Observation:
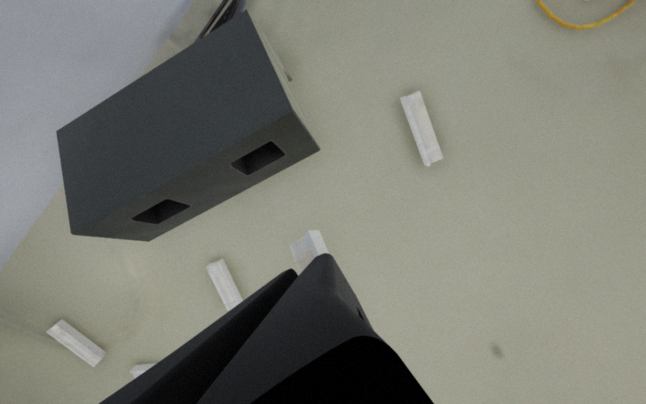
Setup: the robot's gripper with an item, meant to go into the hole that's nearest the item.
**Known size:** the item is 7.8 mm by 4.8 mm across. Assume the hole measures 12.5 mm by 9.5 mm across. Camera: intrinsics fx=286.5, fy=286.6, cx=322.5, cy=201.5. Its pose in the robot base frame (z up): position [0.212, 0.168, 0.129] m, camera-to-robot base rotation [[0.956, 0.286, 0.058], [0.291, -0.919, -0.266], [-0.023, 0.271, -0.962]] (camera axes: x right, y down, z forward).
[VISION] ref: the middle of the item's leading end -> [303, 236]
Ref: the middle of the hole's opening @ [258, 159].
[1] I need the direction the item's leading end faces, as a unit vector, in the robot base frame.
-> [-0.59, 0.60, -0.54]

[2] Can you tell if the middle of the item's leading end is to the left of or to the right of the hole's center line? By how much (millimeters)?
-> right, 3.2 mm

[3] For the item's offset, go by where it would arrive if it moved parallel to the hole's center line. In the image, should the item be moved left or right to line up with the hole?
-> Left

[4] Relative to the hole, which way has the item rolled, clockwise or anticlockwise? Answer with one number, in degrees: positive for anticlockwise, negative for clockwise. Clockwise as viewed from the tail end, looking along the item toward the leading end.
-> 20

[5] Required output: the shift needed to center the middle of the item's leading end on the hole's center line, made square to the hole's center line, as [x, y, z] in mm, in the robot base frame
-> [-3.1, 0.3, 4.0]

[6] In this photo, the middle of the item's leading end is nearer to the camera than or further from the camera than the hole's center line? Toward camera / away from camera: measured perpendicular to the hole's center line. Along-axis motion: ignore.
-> further

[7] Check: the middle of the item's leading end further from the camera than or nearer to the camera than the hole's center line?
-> further

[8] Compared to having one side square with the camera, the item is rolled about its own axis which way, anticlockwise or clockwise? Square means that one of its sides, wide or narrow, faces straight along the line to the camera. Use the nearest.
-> anticlockwise

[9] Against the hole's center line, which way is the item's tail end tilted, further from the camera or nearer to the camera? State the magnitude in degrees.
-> nearer, 2°

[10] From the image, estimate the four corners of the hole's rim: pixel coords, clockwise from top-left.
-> [228, 164], [271, 140], [286, 154], [247, 175]

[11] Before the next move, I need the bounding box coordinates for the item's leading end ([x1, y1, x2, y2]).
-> [289, 229, 318, 243]

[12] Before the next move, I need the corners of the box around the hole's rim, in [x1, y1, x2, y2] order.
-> [228, 140, 286, 175]

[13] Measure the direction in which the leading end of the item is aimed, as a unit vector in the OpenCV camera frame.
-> [-0.38, -0.87, 0.33]

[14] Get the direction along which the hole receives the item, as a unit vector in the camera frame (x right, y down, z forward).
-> [-0.39, -0.87, 0.30]

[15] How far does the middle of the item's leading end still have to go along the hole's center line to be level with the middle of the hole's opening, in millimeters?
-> 22.8 mm

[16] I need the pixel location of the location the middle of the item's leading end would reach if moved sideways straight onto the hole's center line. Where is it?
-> [289, 238]

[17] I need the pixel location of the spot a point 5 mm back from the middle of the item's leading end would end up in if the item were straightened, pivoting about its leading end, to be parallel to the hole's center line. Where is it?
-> [310, 254]
